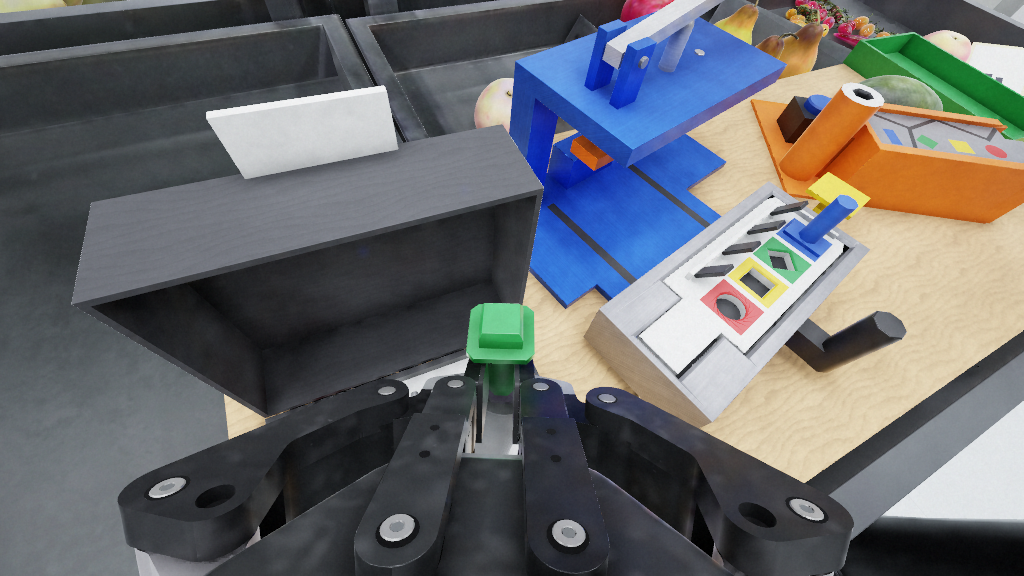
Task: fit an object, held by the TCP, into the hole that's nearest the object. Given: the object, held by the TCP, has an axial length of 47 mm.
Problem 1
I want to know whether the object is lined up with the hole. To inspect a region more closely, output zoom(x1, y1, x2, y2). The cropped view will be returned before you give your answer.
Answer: zoom(420, 270, 570, 420)
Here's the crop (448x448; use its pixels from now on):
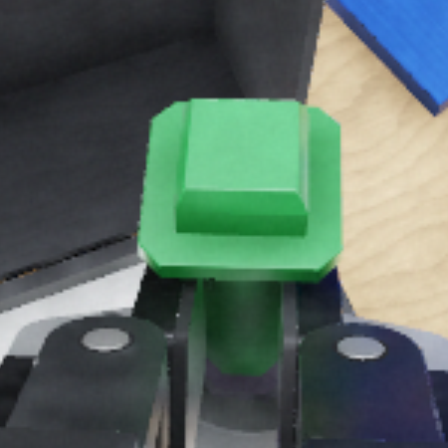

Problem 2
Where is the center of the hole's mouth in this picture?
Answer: (243, 342)

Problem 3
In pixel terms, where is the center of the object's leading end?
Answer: (244, 333)

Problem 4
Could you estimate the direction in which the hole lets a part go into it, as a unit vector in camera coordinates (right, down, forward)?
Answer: [-0.20, 0.73, 0.65]

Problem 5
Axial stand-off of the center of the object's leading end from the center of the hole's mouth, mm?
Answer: 3 mm

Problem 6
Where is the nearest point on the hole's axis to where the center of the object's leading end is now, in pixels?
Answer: (246, 332)

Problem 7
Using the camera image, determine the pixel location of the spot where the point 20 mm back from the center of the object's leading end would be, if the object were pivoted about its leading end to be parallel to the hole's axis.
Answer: (272, 246)

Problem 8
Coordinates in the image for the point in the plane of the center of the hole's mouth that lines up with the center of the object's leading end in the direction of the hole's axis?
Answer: (241, 343)

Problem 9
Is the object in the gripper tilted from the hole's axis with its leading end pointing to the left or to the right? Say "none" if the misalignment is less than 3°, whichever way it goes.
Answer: Right

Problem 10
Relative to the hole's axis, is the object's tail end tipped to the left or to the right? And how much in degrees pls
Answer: Left, 8°

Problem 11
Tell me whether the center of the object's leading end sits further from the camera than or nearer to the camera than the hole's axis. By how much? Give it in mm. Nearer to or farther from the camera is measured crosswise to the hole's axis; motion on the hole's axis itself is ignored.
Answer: 0 mm

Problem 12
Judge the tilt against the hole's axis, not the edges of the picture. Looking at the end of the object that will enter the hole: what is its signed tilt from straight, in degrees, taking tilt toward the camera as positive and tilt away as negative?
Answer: -11°

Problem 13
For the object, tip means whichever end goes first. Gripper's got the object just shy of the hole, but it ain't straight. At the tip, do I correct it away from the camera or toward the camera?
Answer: Toward

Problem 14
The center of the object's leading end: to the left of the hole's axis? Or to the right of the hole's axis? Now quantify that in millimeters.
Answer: 0 mm

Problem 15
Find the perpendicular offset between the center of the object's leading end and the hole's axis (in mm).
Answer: 0 mm
